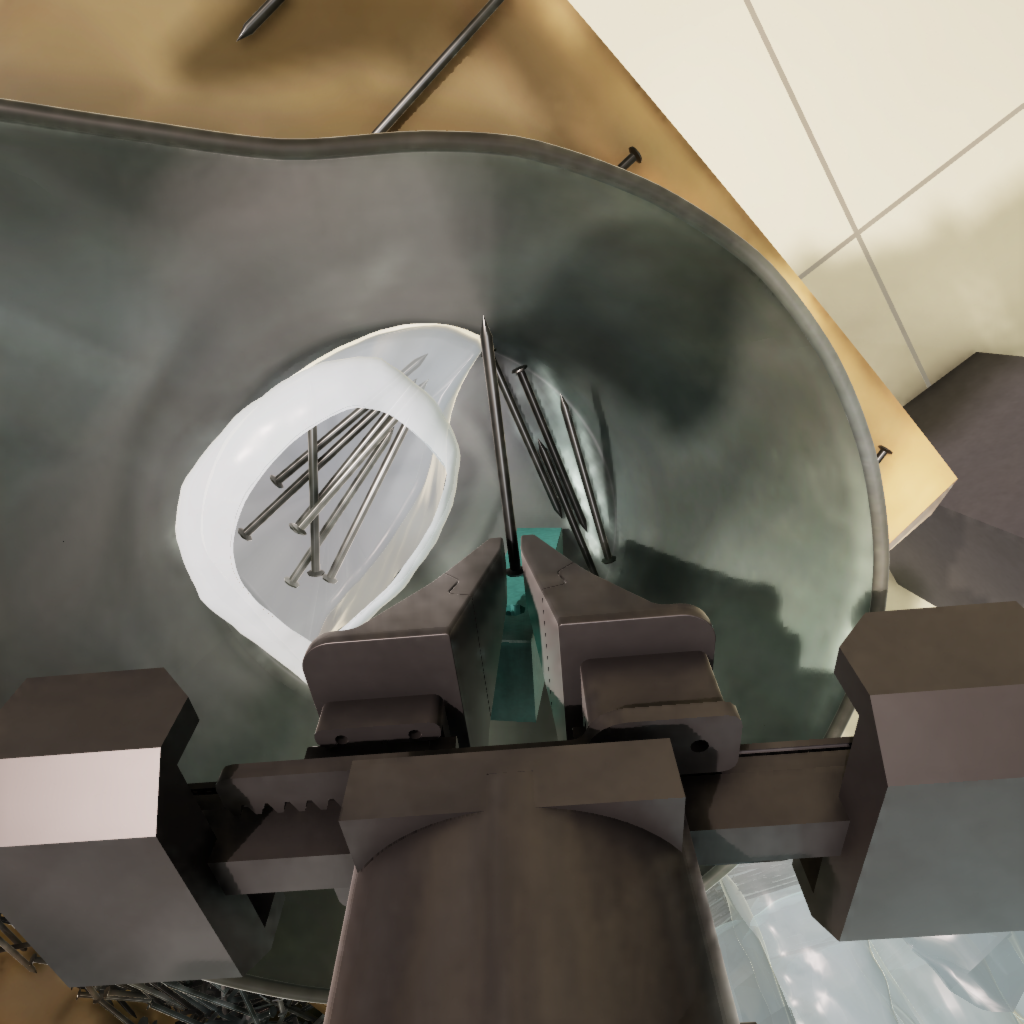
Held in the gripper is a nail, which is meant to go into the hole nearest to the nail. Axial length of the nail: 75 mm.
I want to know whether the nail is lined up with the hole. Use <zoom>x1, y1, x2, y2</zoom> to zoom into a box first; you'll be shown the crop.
<zoom>390, 450, 590, 650</zoom>
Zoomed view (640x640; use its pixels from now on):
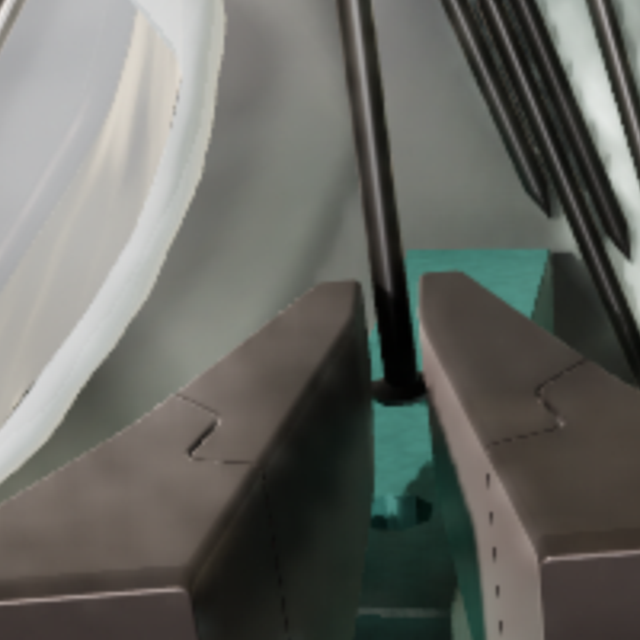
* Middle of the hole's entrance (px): x=394, y=512
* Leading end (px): x=403, y=394
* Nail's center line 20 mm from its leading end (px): x=378, y=194
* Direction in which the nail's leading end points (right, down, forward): [0.12, 0.94, 0.33]
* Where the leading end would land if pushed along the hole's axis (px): x=411, y=517
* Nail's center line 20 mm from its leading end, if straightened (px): x=390, y=193
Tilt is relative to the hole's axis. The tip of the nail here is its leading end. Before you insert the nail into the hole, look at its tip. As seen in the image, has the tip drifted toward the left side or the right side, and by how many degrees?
The right side, 3 degrees
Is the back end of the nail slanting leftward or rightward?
It slants leftward.
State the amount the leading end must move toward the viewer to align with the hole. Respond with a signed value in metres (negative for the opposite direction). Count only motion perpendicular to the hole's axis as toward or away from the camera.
-0.0015
